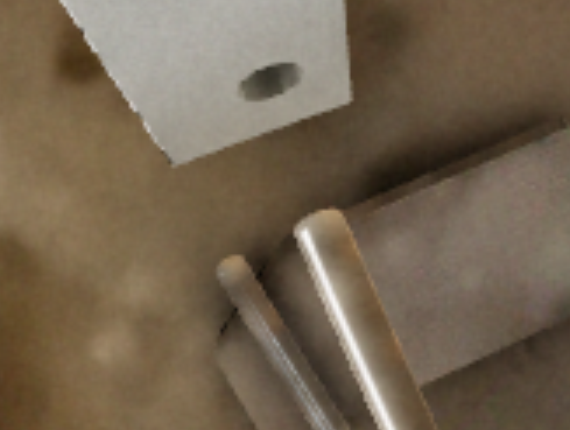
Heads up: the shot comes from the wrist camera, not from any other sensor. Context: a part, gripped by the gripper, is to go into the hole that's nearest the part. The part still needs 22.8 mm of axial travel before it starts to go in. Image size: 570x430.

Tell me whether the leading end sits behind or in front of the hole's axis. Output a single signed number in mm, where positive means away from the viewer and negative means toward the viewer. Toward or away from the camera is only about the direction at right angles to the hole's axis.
-1.7

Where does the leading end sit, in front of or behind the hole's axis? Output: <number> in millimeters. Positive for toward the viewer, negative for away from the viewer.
+1.7

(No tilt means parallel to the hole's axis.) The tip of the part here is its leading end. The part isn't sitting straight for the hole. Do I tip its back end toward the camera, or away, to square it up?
Toward

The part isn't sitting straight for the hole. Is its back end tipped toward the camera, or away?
Away

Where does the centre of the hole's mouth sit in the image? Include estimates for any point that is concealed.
(270, 82)

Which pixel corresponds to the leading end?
(315, 215)

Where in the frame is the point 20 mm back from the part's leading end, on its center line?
(371, 346)

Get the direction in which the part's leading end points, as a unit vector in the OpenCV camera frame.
[-0.40, -0.91, 0.10]

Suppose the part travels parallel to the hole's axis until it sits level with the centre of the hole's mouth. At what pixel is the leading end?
(265, 78)
